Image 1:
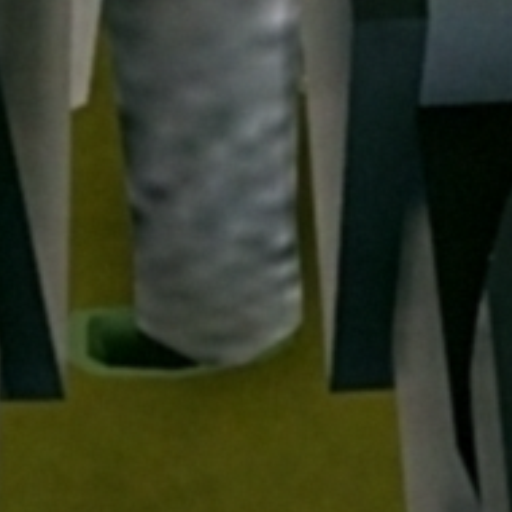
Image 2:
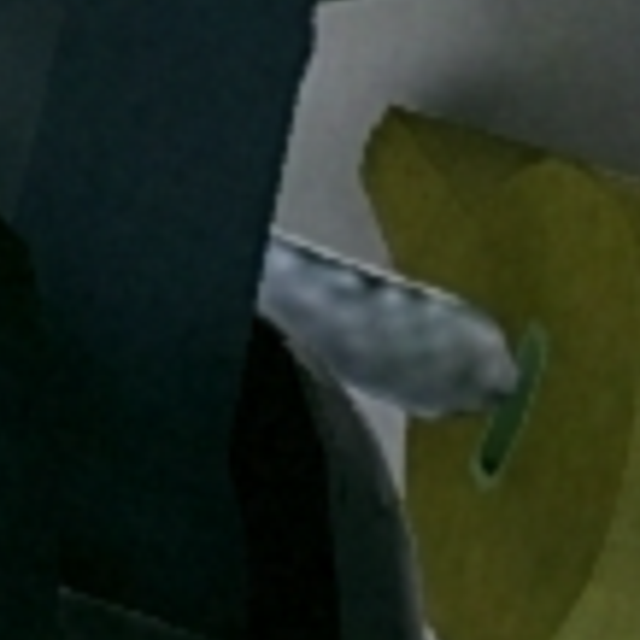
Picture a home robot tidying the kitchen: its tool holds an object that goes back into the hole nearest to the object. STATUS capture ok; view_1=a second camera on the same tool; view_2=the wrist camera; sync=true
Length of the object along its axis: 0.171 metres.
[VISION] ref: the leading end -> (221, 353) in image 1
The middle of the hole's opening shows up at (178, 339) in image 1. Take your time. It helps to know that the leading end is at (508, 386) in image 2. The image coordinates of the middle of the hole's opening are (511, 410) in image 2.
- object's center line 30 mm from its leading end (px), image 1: (208, 115)
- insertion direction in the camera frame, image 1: [0.15, 0.52, 0.84]
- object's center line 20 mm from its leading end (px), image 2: (282, 298)
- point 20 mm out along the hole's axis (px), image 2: (269, 343)
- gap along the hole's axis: 2 mm
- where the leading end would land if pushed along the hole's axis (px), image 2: (535, 394)
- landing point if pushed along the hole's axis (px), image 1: (227, 370)
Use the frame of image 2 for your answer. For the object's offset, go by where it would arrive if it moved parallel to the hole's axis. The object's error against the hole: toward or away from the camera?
Toward
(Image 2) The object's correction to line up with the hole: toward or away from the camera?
Away
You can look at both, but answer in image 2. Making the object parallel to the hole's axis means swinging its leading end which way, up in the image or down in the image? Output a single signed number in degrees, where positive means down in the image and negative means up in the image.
-5.2
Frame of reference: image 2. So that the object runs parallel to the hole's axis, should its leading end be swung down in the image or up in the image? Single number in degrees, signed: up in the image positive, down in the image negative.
5.2
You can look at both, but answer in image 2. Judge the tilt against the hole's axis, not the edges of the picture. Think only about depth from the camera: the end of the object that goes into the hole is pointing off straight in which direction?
Away from the camera
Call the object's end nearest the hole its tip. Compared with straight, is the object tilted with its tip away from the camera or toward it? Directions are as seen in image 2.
It's tilted with its tip away from the camera.
